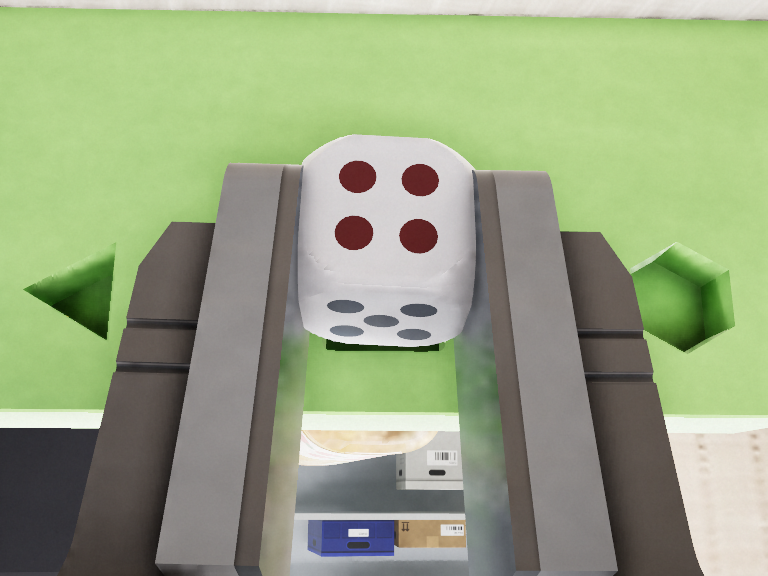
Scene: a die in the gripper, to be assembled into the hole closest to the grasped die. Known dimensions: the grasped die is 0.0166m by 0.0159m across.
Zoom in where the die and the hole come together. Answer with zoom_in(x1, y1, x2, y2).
zoom_in(170, 170, 480, 480)
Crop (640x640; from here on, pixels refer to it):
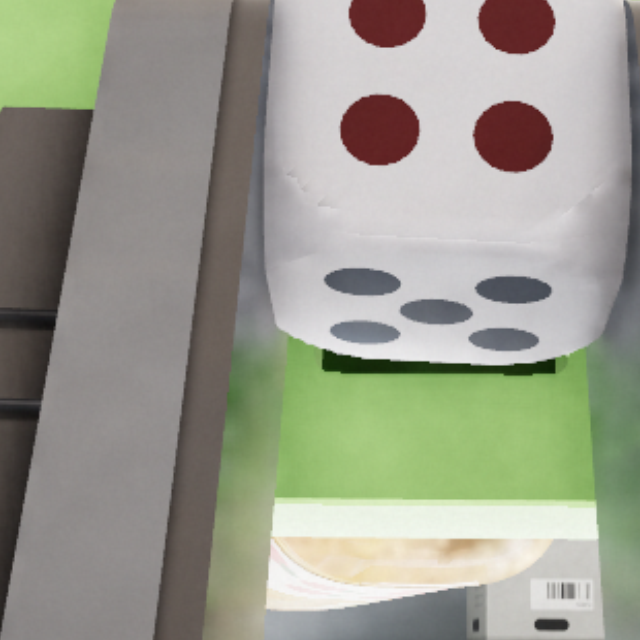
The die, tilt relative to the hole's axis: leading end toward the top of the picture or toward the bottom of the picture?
Down
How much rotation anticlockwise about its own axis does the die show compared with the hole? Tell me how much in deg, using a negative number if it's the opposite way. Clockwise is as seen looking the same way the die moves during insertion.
-2.4
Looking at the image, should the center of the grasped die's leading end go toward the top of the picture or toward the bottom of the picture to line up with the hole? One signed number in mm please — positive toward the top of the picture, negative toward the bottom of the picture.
+5
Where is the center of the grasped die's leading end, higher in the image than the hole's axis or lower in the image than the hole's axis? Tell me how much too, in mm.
Lower, 5 mm
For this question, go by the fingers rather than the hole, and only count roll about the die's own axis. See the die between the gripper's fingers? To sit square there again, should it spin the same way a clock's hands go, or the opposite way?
It should spin the opposite way to a clock's hands, by 1.8°.
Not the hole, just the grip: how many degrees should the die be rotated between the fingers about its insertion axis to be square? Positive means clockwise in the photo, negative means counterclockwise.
-1.8°
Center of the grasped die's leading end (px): (439, 225)
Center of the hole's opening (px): (442, 255)
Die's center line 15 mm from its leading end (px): (448, 91)
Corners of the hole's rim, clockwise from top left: (319, 138), (566, 142), (569, 375), (313, 372)
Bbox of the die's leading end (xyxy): [277, 89, 595, 370]
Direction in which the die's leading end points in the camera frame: [-0.03, 0.38, 0.92]
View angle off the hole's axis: 14.5 degrees
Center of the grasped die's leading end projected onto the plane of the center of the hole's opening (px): (431, 323)
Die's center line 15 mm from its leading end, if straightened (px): (445, 134)
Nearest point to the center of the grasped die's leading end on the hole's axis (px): (452, 139)
